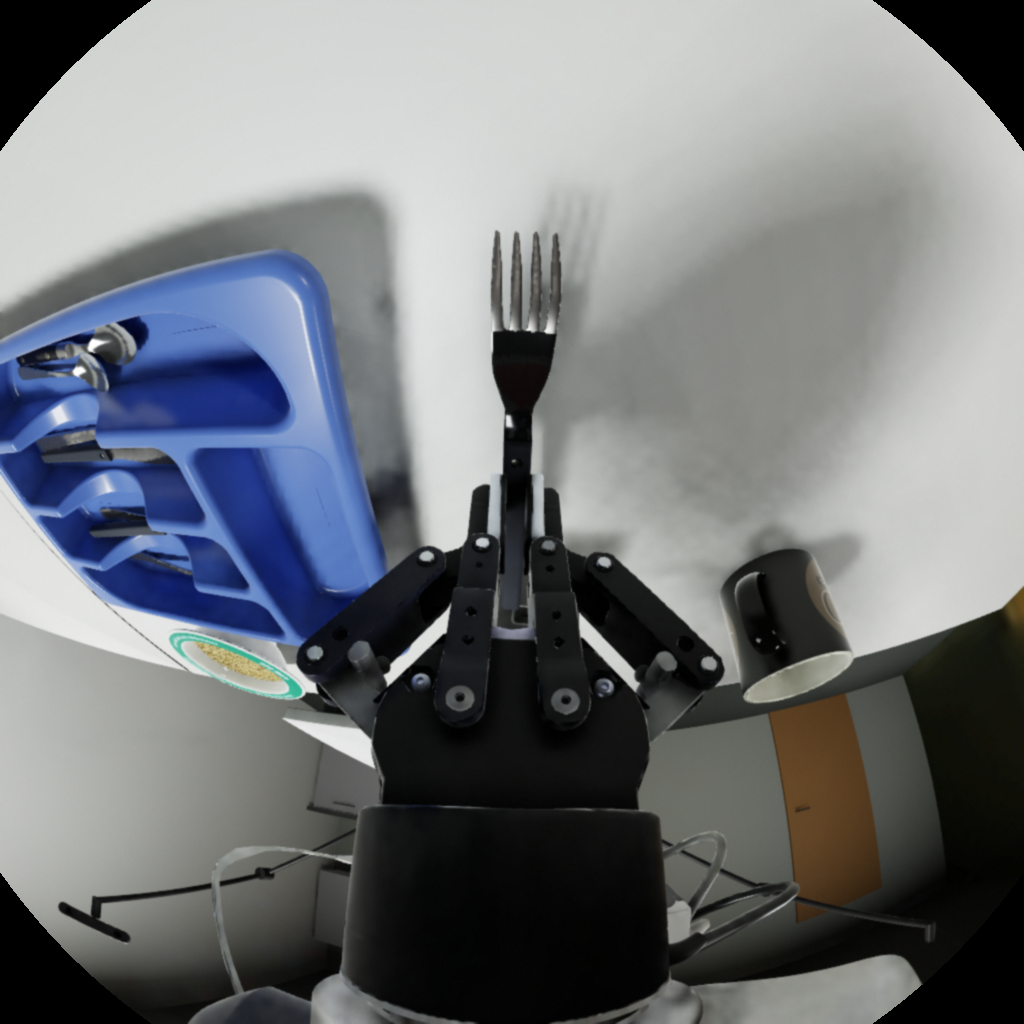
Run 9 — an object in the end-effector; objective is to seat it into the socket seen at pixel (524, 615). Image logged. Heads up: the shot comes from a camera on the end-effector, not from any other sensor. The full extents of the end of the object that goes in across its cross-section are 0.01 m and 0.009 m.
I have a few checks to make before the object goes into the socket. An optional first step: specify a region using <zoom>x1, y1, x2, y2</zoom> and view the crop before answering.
<zoom>450, 550, 550, 650</zoom>
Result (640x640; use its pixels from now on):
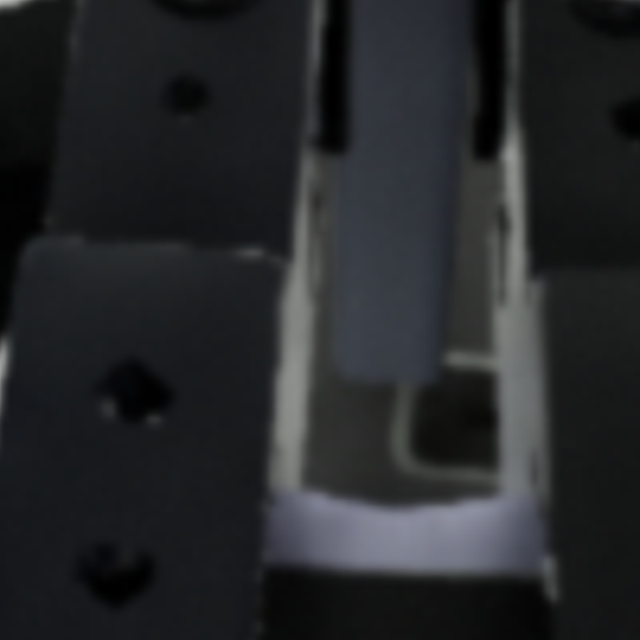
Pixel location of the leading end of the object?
[391, 347]
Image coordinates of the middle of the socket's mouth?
[474, 417]
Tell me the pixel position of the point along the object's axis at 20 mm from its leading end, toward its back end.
[397, 210]
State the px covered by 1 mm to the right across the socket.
10.9
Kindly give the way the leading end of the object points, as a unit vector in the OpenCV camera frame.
[-0.03, 0.73, 0.68]
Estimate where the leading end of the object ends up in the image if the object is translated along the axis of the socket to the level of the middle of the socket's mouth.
[388, 399]
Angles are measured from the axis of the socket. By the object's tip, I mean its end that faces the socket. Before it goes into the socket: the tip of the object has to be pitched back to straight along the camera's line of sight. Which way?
Away from the lens
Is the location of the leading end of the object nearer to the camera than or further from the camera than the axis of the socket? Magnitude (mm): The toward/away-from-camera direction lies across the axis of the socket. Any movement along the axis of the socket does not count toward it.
1.3 mm further
